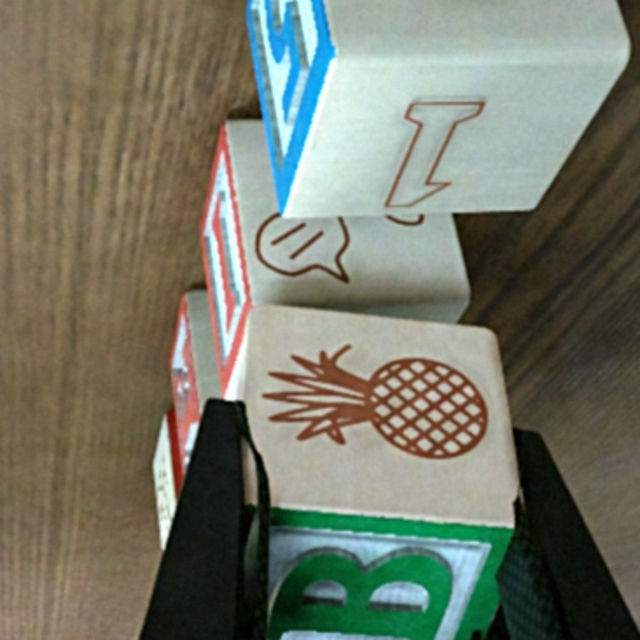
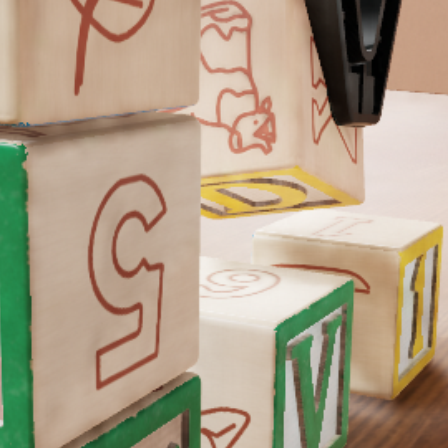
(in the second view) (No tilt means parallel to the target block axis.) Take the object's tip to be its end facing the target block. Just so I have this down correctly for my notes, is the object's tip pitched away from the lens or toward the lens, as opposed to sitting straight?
Toward
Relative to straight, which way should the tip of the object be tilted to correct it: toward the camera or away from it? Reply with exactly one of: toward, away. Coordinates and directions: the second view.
away
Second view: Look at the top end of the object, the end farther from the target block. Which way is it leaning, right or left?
Left
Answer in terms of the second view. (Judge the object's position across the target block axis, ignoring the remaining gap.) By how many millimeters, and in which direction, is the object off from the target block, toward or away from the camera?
11.8 mm away from the camera
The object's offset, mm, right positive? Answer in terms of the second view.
2.9 mm
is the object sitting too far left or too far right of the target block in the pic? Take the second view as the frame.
too far right
